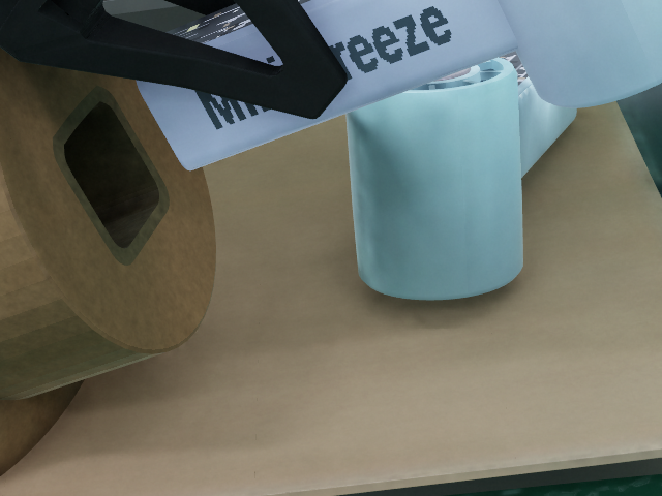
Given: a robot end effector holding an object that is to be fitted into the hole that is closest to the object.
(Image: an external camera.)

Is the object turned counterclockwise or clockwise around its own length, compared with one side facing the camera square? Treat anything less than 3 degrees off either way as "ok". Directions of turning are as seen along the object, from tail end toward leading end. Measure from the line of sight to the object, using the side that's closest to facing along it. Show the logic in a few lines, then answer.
Across its leading end, its midline runs from (148, 50) to (205, 150)
Square to the camera, that would run from (155, 45) to (199, 156)
So it's rolled about 17° counterclockwise
Final answer: counterclockwise

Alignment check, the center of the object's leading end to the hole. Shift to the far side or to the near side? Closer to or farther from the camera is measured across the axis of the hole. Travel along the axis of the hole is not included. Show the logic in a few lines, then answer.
Leading end at (177, 101), hole at (112, 173)
Gap along the axis ≈ 28.4 mm
Pushed straight in, it lands at (91, 135)
Its miss has a component of 5.9 px to the near side
Scale that way ≈ 1.92 px/mm
Offset = 5.9 / 1.92 = 3.1 mm
Final answer: far side

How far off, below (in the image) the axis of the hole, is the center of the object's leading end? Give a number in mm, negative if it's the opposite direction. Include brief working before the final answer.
Leading end at (177, 101), hole at (112, 173)
Gap along the axis ≈ 28.4 mm
Pushed straight in, it lands at (91, 135)
Its miss has a component of 43.6 px toward the top of the picture
Scale that way ≈ 3.72 px/mm
Offset = 43.6 / 3.72 = 11.7 mm
Final answer: -11.7

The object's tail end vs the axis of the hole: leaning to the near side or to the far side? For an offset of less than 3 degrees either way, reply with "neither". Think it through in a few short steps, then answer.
If it were straight, the object would be seen about 62° from end-on
It's seen about 63° from end-on
Its tail end leans 63 - 62 = 1° to the far side, so its leading end points to the near side
Final answer: neither
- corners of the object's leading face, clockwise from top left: (166, 26), (221, 124), (187, 177), (129, 75)
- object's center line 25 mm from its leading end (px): (258, 69)
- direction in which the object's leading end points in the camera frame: [-0.86, 0.29, 0.41]
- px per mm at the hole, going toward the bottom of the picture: 3.7
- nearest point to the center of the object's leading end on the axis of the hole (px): (198, 140)
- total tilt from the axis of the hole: 1 degree
